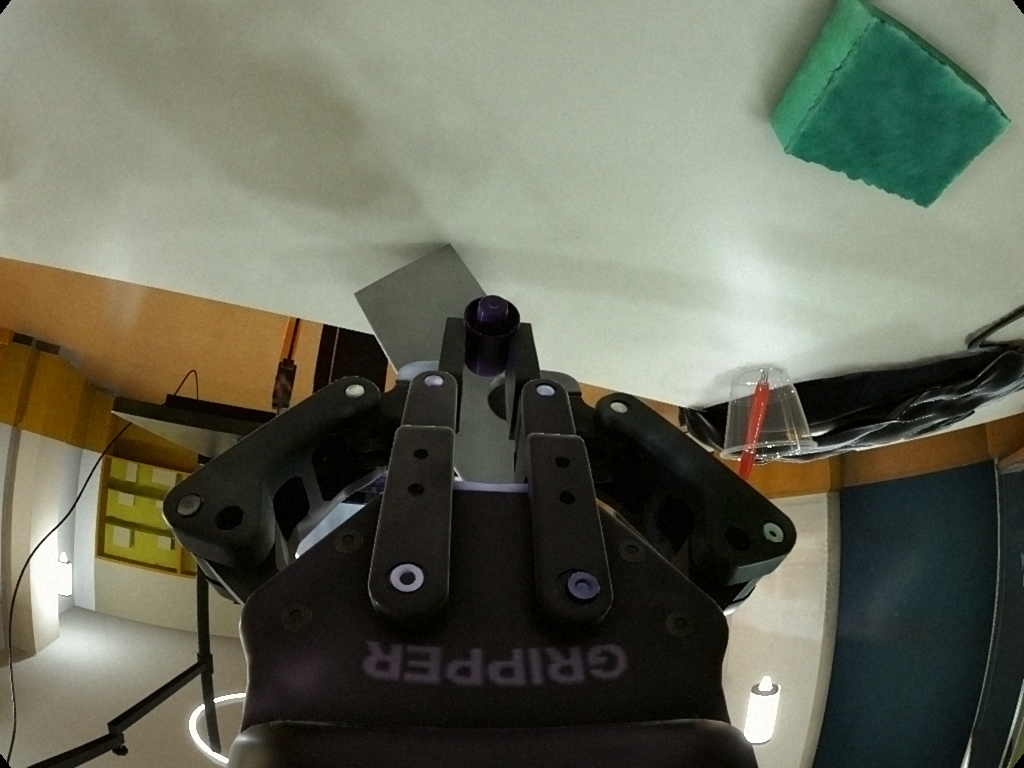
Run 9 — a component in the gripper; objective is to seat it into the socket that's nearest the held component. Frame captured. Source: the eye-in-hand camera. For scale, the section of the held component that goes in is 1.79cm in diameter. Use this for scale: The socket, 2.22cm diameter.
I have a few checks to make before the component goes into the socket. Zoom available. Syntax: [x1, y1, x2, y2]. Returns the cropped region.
[360, 260, 570, 470]
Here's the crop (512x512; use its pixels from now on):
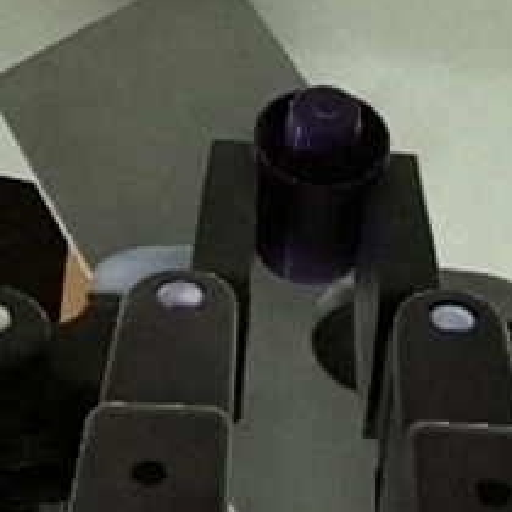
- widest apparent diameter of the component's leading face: 108 px
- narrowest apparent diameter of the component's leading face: 87 px
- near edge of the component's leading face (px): (297, 285)
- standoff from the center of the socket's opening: 31 mm

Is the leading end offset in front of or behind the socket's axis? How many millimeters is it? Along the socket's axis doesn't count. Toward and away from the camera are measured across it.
behind, 3 mm
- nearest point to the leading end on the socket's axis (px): (391, 278)
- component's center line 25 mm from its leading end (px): (323, 130)

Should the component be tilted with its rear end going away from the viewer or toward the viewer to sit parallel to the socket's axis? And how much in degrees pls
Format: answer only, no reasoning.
toward, 17 degrees

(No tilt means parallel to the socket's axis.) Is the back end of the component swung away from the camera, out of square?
Yes
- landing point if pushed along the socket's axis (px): (302, 301)
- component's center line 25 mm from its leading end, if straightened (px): (314, 175)
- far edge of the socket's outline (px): (384, 274)
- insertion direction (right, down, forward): [-0.09, 0.29, 0.95]
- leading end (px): (308, 242)
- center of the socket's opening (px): (372, 332)
